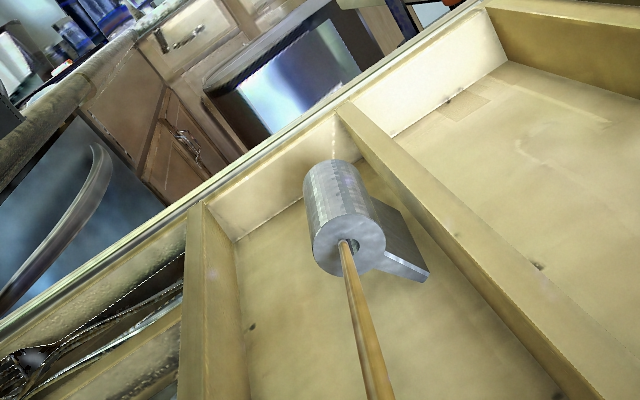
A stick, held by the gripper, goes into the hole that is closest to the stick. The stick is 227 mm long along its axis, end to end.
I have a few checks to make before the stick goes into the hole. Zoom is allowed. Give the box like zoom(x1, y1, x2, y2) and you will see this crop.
zoom(300, 200, 400, 300)
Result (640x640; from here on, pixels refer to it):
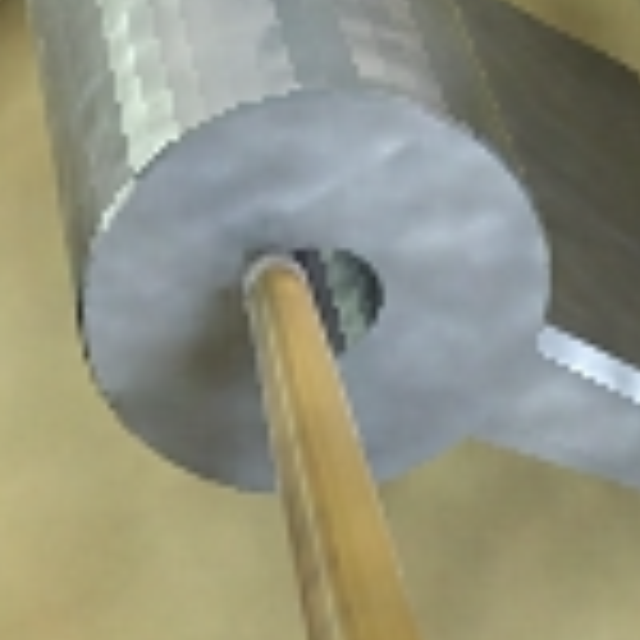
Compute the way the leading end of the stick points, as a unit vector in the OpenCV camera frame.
[-0.09, -0.45, 0.89]
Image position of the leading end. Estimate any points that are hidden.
(274, 281)
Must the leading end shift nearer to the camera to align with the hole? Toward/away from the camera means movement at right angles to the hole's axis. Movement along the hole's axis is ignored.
no
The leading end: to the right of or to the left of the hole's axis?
left
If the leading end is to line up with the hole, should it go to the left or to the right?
right
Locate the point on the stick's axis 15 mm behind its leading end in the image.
(314, 441)
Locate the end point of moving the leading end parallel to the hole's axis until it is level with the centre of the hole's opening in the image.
(268, 255)
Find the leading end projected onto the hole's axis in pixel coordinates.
(324, 330)
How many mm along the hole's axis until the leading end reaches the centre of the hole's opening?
2.6 mm
